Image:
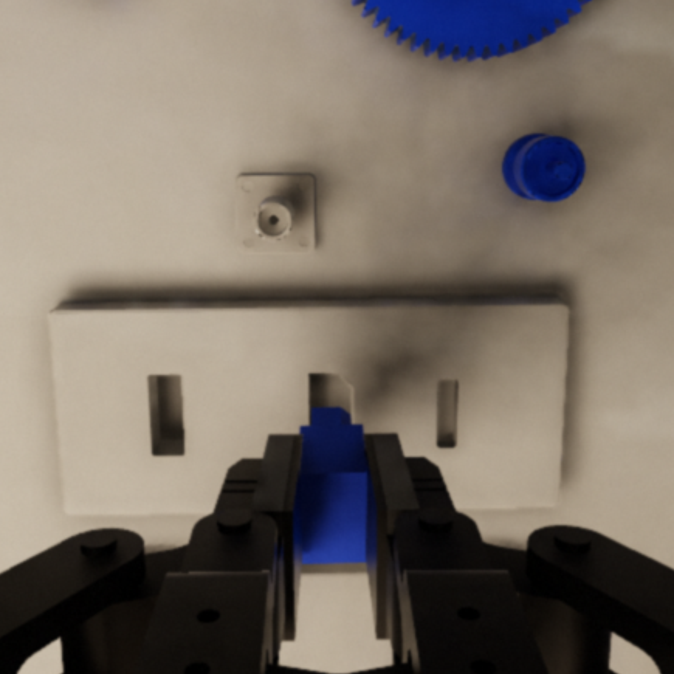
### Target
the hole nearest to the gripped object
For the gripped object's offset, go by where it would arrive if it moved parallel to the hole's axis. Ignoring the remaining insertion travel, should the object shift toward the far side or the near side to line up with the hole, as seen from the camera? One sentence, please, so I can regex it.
It should shift toward the near side.
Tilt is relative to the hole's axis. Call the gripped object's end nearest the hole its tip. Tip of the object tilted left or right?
Right
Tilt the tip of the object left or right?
Left
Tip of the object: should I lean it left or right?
Left.
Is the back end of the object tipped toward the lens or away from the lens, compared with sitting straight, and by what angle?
Away from the lens, 13°
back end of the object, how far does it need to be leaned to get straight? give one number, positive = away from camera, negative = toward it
-13°
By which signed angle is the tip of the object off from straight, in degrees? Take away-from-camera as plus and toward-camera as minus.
-13°
